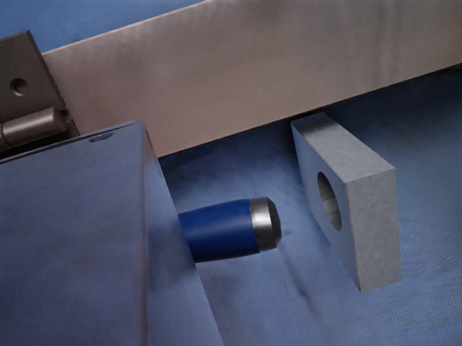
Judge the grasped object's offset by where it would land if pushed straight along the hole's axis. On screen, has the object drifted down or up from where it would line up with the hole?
Down
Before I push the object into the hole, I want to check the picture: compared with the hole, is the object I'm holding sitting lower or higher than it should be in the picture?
lower
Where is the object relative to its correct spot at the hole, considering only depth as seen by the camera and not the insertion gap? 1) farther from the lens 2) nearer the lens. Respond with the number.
2
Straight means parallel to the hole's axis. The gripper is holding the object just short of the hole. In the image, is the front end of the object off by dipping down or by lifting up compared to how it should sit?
down
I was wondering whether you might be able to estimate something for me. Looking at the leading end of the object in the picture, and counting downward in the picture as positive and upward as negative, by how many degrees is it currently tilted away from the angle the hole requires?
+6°
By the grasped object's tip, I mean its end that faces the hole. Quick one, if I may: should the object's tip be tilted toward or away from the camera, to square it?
Away
